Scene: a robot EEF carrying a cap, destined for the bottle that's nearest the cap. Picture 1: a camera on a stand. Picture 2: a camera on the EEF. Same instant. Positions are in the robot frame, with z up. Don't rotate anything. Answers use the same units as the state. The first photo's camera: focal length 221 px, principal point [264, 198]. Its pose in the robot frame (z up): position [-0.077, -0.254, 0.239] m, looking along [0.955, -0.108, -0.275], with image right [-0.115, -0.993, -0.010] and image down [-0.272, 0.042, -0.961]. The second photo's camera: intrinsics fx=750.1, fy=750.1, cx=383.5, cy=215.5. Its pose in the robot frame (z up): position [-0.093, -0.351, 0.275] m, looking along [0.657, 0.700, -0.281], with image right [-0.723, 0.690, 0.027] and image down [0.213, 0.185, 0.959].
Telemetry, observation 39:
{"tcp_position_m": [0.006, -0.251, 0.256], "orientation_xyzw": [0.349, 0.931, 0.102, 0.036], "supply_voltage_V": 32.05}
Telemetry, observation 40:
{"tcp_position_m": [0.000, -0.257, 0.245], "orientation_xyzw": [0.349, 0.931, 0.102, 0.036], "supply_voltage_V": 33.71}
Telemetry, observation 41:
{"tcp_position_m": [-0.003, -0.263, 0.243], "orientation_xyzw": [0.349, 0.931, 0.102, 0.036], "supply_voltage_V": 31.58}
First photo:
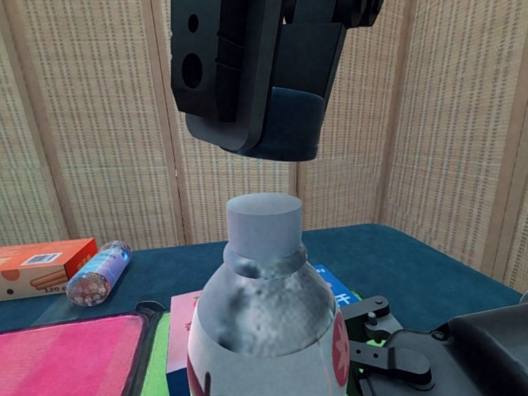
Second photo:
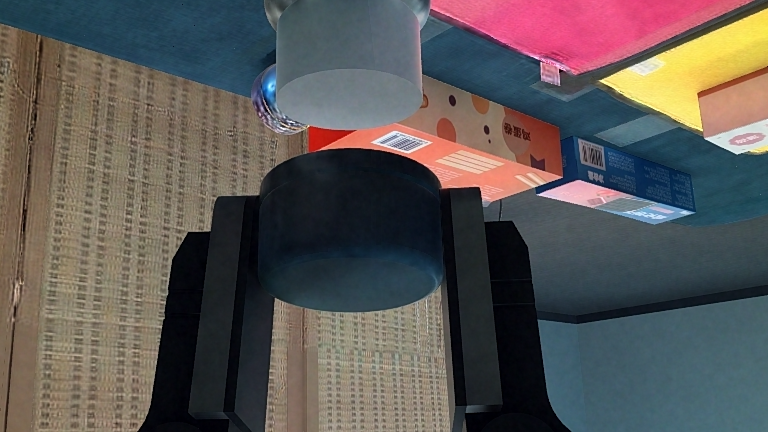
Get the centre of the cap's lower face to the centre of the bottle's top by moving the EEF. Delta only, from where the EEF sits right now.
[0.001, 0.001, -0.018]
